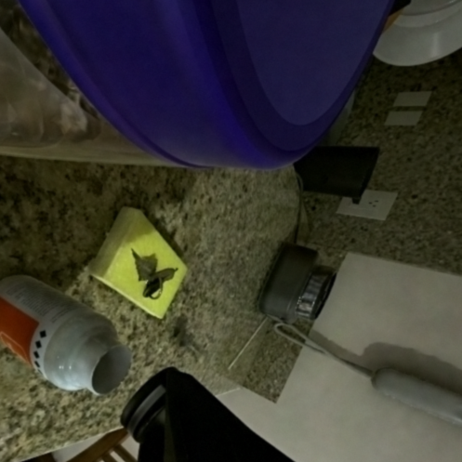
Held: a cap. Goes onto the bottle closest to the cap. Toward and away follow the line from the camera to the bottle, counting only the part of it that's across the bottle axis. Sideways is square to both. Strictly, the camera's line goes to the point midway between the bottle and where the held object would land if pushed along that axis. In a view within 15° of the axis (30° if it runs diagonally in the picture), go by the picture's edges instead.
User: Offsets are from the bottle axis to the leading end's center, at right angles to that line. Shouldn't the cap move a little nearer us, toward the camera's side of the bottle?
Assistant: Yes

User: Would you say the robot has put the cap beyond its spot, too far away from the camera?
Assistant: Yes

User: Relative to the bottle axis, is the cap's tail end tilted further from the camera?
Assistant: yes

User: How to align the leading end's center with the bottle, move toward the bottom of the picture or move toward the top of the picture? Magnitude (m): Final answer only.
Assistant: 0.000 m
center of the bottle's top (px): [112, 370]
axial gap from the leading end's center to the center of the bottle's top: 0.025 m
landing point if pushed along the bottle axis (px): [116, 373]
